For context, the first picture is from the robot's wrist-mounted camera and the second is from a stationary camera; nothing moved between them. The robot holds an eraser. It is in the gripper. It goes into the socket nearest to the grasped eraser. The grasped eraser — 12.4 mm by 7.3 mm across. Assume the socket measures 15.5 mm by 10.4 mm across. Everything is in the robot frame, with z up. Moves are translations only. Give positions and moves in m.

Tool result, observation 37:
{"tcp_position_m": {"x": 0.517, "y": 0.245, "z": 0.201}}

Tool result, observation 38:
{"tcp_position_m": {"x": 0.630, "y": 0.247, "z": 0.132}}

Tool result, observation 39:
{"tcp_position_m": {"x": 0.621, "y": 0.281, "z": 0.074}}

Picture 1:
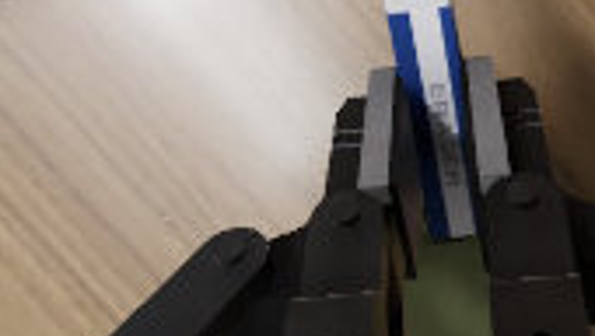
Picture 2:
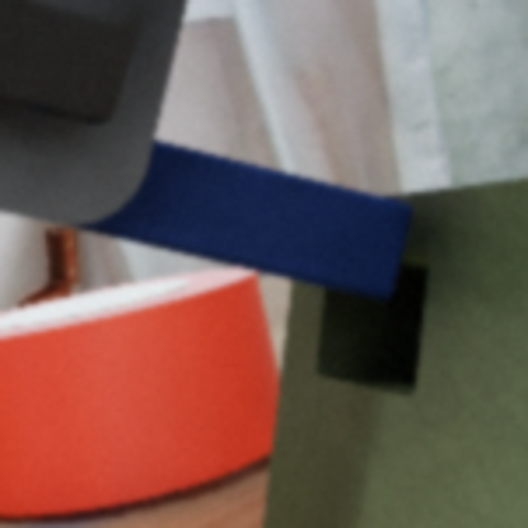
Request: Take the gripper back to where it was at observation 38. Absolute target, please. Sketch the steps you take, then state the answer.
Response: Now at {"x": 0.621, "y": 0.281, "z": 0.074}
Move by {"x": 0.009, "y": -0.034, "z": 0.058}
x: 0.621 + 0.009 = 0.630
y: 0.281 - 0.034 = 0.247
z: 0.074 + 0.058 = 0.132
So: {"x": 0.630, "y": 0.247, "z": 0.132}
